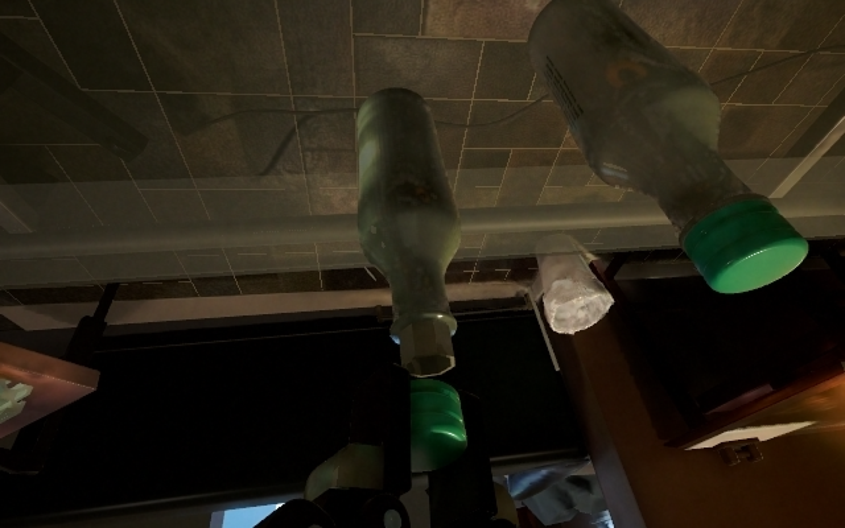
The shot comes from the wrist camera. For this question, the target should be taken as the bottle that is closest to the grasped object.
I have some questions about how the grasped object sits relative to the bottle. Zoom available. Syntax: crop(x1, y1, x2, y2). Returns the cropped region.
crop(310, 290, 540, 520)
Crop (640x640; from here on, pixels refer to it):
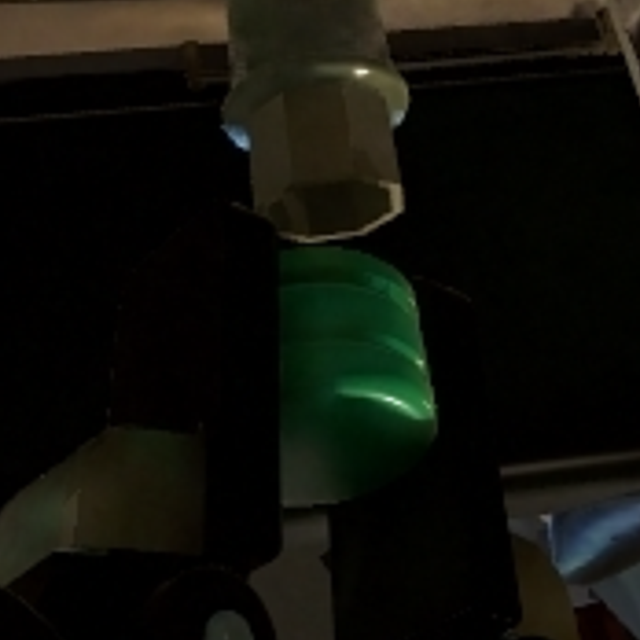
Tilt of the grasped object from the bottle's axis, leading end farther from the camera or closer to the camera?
Farther
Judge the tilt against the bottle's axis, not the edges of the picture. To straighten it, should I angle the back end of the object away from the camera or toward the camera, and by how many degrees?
Away from the camera, 13.8 degrees
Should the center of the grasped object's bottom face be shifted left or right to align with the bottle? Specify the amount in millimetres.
4.6 mm right
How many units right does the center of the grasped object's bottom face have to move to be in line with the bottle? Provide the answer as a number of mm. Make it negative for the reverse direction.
4.6
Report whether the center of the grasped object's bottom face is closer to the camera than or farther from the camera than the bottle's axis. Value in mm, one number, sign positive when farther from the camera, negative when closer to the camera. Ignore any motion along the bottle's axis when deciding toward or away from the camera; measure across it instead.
-8.4
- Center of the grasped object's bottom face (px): (305, 313)
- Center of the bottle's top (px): (329, 209)
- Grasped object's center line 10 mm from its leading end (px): (314, 392)
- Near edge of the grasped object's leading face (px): (296, 245)
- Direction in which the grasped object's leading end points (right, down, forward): [-0.10, -0.61, 0.79]
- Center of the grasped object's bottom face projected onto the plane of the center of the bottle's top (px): (291, 186)
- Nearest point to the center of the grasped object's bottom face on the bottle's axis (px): (346, 331)
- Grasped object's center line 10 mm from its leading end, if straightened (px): (316, 401)
